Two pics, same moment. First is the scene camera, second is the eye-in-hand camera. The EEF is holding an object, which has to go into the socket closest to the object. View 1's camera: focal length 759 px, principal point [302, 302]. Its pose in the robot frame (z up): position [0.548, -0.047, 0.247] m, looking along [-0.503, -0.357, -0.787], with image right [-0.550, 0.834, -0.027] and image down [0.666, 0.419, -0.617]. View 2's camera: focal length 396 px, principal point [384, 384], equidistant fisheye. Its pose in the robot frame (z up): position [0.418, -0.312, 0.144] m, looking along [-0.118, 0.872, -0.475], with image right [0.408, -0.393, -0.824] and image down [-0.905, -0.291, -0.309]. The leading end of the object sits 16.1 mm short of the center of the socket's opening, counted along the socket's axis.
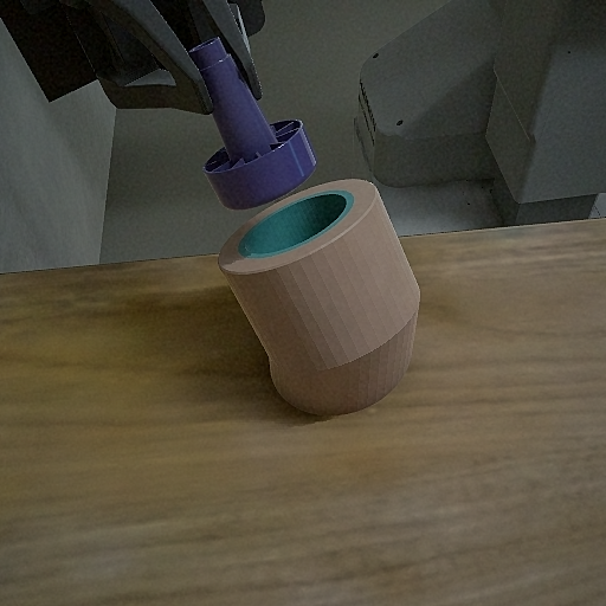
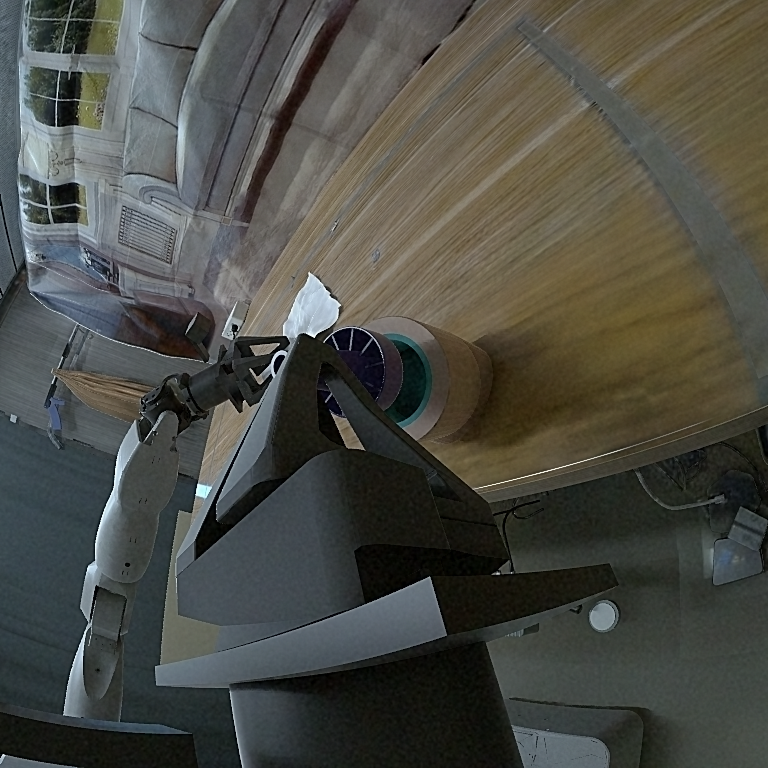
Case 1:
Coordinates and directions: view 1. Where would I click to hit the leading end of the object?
[271, 186]

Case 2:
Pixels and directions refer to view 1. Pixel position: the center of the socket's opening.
[295, 222]

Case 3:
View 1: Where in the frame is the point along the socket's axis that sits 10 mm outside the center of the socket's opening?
[283, 198]

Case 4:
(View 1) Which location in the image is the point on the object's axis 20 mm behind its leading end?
[245, 132]

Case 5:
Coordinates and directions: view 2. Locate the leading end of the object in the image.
[369, 374]

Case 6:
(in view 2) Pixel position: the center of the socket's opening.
[388, 381]

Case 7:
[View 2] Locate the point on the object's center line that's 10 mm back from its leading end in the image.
[355, 372]

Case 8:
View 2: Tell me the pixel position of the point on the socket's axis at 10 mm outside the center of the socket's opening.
[376, 381]

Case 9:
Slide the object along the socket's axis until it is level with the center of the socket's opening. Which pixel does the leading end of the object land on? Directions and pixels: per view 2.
[389, 375]

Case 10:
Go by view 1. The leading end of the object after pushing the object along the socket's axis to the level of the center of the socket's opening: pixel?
[291, 227]

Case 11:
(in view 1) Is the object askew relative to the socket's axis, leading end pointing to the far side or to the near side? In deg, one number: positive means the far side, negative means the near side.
1

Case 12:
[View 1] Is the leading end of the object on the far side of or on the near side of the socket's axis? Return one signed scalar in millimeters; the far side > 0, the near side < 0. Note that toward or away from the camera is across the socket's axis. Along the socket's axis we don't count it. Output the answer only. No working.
-2

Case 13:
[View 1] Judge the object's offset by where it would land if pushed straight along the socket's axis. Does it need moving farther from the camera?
Yes.
